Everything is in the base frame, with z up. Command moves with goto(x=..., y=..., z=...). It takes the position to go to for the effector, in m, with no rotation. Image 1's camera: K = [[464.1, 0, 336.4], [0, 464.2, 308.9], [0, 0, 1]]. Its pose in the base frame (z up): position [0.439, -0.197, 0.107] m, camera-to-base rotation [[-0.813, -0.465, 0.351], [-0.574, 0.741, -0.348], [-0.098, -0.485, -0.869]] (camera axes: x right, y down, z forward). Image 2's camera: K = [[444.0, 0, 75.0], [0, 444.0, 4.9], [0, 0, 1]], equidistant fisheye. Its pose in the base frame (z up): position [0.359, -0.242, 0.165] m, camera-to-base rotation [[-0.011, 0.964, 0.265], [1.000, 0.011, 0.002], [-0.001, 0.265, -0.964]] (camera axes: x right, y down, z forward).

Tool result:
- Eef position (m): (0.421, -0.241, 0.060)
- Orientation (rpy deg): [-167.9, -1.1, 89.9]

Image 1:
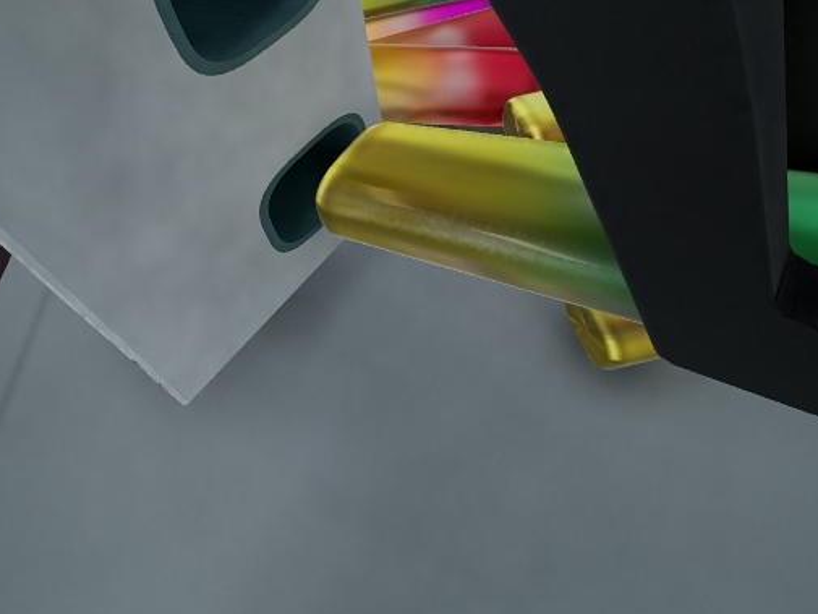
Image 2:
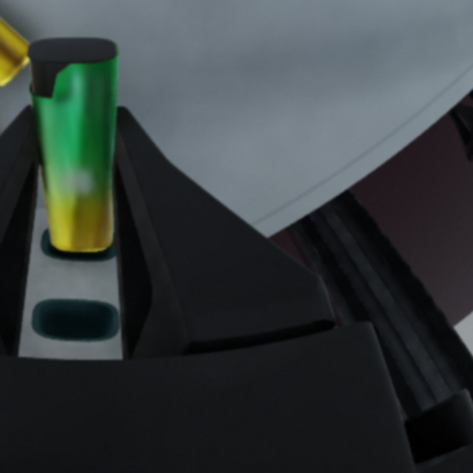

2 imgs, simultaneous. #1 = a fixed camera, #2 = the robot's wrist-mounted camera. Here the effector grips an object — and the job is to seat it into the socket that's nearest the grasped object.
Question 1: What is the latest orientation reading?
[-167.9, -1.1, 89.9]

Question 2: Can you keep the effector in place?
goto(x=0.421, y=-0.241, z=0.060)

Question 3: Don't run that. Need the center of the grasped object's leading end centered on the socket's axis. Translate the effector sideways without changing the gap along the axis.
goto(x=0.420, y=-0.241, z=0.056)
